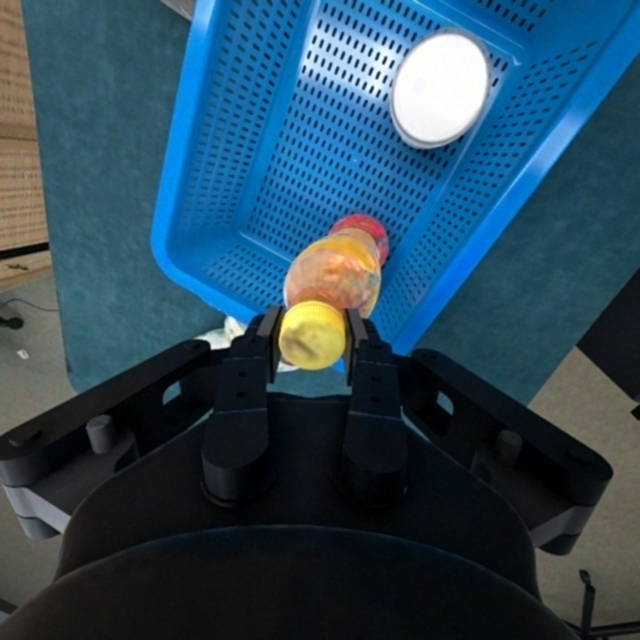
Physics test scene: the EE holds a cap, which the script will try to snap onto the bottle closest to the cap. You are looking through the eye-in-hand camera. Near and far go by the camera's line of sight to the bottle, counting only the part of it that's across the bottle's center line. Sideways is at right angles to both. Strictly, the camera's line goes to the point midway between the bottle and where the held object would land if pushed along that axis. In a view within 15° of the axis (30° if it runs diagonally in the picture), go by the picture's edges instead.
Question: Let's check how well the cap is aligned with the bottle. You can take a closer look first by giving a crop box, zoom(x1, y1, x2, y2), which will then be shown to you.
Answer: zoom(250, 250, 370, 370)
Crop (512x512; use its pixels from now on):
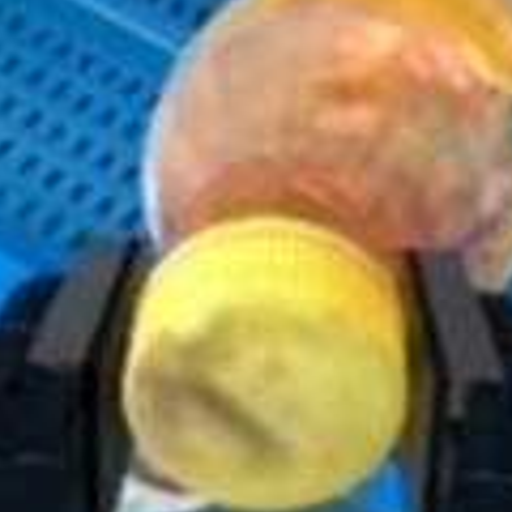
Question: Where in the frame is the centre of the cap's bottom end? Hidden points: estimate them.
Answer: (269, 335)
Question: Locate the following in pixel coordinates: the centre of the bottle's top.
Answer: (266, 300)
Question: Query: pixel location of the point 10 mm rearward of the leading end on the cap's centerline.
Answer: (267, 386)
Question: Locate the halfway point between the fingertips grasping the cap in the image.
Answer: (269, 341)
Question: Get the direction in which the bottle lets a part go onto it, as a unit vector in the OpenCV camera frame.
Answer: [0.21, -0.41, 0.89]
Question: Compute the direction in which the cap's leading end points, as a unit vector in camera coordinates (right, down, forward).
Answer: [0.00, -0.52, 0.85]
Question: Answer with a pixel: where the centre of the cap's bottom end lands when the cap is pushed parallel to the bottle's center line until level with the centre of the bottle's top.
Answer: (308, 261)
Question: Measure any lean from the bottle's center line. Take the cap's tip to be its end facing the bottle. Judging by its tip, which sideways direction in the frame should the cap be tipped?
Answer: Right
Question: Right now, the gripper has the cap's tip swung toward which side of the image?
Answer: Left
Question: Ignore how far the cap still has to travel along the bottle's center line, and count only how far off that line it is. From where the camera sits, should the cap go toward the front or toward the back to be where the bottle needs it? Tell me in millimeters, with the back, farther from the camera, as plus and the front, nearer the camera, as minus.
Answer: +8 mm
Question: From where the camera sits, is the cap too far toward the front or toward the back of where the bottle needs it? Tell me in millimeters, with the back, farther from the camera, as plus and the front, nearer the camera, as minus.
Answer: -8 mm
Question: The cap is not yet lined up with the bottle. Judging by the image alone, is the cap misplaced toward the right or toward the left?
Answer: Toward the right
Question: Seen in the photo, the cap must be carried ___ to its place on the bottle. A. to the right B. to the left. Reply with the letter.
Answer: B
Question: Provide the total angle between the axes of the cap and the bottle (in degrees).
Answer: 14 degrees
